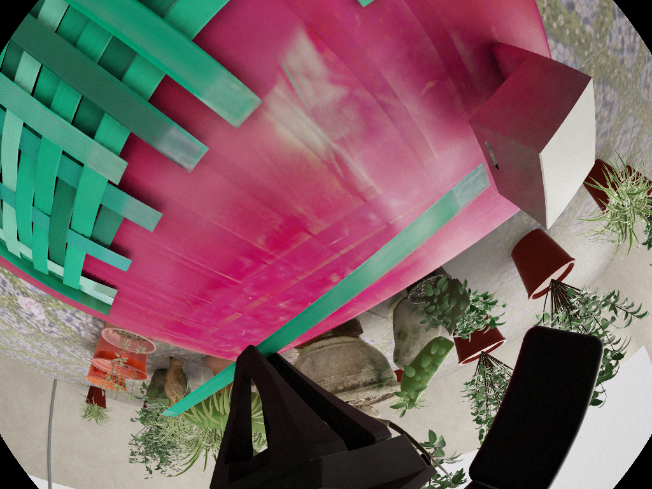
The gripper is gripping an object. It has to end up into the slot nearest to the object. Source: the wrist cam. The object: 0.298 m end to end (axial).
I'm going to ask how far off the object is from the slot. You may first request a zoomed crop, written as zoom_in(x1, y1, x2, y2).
zoom_in(380, 110, 540, 270)
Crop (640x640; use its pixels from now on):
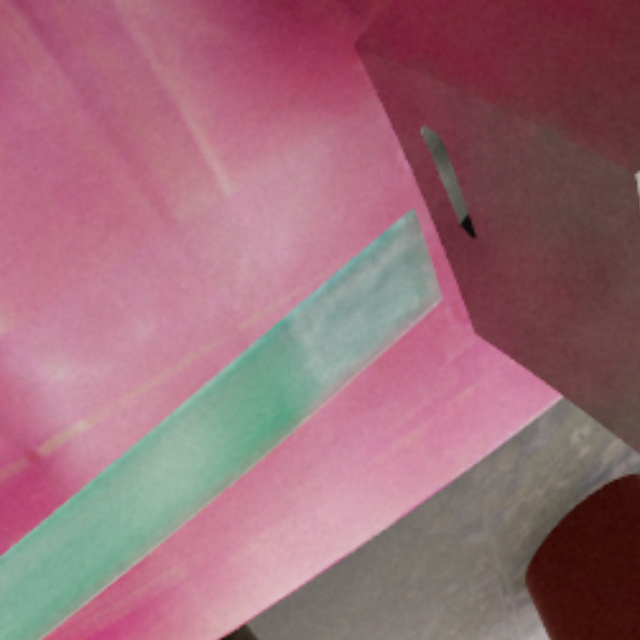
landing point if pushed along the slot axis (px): [462, 218]
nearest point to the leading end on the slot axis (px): [418, 224]
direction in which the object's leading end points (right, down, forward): [0.72, -0.64, -0.26]
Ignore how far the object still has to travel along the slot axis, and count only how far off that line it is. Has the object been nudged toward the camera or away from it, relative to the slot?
Away from it
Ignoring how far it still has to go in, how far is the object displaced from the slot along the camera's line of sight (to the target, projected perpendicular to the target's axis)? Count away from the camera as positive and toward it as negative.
+4.6 mm
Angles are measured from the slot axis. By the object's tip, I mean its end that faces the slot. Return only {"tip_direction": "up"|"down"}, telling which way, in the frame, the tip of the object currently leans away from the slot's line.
{"tip_direction": "down"}
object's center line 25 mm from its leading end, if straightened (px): [280, 416]
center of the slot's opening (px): [452, 185]
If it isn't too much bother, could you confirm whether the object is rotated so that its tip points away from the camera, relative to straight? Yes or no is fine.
Yes
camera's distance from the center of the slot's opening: 11.8 cm
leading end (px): [429, 255]
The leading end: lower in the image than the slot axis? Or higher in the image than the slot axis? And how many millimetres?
3.1 mm lower
